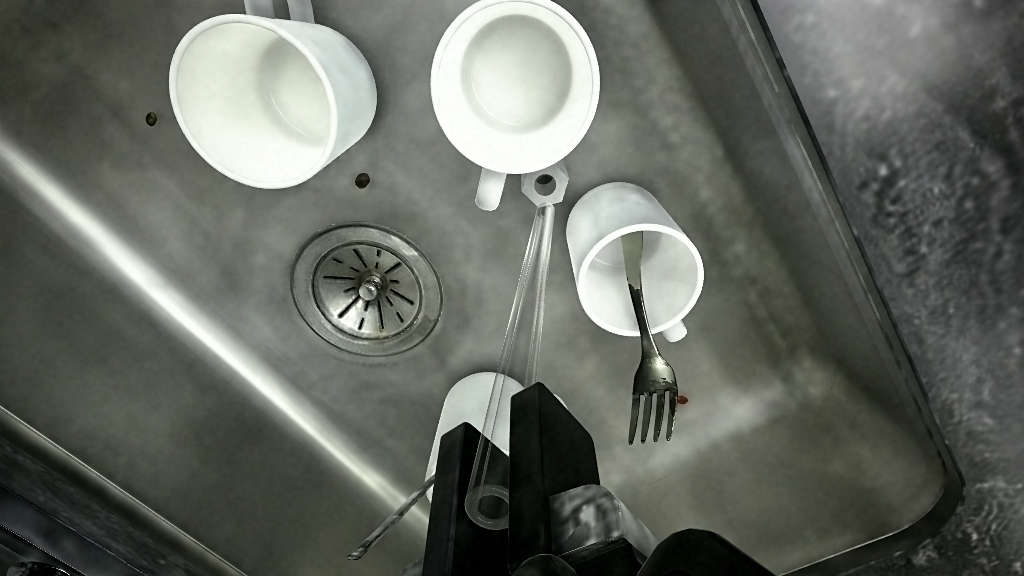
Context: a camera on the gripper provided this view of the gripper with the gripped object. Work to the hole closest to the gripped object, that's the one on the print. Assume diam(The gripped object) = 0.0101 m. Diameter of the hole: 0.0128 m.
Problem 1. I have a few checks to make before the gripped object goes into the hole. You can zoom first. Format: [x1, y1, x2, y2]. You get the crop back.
[490, 150, 590, 250]
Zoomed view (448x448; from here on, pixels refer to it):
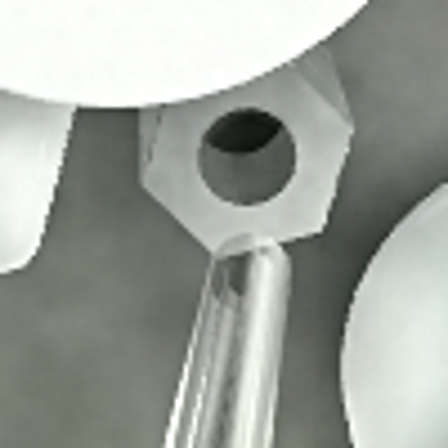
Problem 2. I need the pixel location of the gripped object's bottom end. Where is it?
(249, 274)
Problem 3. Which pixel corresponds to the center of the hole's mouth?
(247, 157)
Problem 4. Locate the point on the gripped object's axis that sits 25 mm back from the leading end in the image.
(240, 329)
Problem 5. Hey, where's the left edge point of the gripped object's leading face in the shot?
(209, 280)
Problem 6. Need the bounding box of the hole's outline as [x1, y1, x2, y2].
[198, 109, 296, 205]
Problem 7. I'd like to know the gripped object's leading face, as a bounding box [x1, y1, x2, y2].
[209, 233, 290, 313]
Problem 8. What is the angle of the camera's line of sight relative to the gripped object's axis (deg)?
15
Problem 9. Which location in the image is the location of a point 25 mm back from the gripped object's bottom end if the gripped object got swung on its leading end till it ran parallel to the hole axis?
(259, 343)
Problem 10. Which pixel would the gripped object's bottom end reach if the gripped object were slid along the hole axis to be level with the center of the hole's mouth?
(241, 215)
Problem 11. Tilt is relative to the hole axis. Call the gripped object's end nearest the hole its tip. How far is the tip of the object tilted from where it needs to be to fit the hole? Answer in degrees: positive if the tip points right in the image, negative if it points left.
+4°
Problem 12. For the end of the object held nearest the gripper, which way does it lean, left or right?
left
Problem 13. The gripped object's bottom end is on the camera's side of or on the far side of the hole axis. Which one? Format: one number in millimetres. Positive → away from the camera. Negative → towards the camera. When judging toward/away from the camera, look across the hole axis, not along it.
7.6
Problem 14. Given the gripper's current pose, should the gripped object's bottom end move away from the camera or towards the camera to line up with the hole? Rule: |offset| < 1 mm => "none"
towards
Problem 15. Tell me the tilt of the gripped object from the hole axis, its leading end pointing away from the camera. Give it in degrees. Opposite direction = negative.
5
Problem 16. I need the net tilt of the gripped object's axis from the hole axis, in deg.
6
